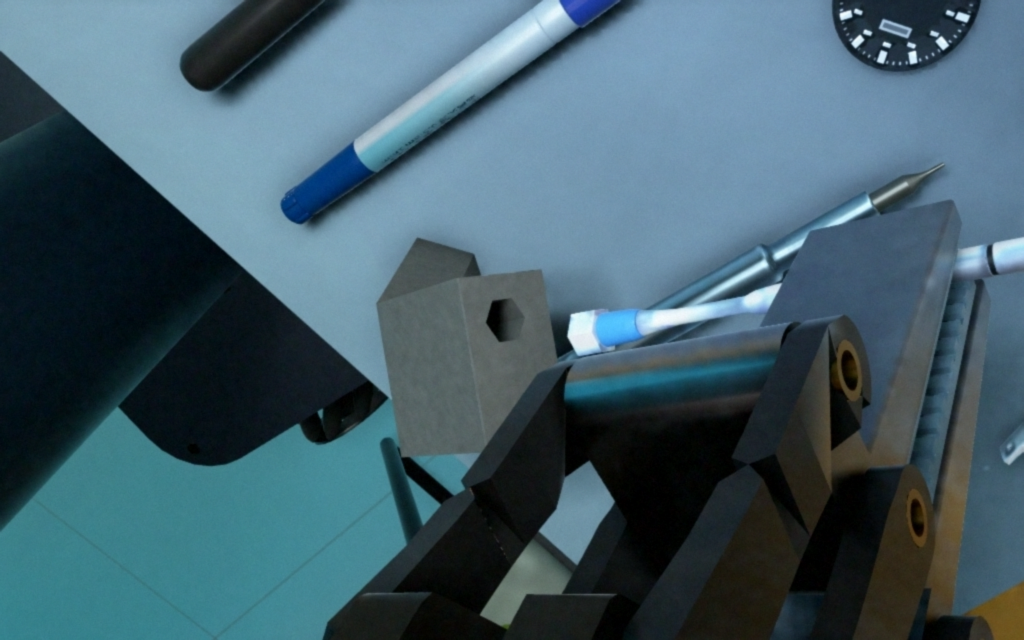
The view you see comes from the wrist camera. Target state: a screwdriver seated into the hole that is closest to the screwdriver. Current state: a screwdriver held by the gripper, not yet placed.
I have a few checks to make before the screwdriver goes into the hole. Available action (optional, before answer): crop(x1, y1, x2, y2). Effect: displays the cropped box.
crop(390, 170, 750, 530)
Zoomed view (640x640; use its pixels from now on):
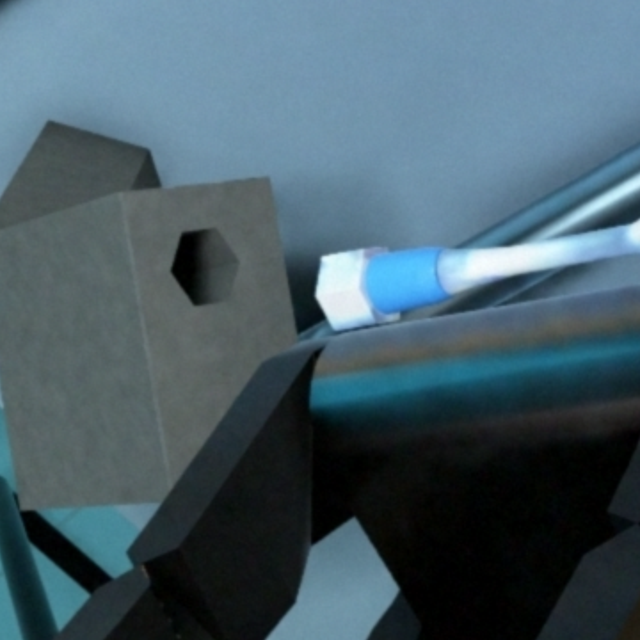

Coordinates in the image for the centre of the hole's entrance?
(205, 266)

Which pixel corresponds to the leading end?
(338, 292)

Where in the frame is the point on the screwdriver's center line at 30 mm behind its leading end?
(577, 249)

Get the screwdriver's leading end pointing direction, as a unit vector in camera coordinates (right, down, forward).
[-0.77, 0.16, 0.62]

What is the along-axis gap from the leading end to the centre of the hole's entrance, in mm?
22.0 mm

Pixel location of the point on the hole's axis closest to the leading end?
(316, 240)

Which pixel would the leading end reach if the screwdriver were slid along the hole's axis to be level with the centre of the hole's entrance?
(226, 314)

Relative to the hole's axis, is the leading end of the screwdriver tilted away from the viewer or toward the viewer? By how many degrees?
toward, 16°

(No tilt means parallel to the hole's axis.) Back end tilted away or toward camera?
away

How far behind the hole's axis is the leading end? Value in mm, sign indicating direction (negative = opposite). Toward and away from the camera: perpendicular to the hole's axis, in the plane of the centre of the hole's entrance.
+1.5
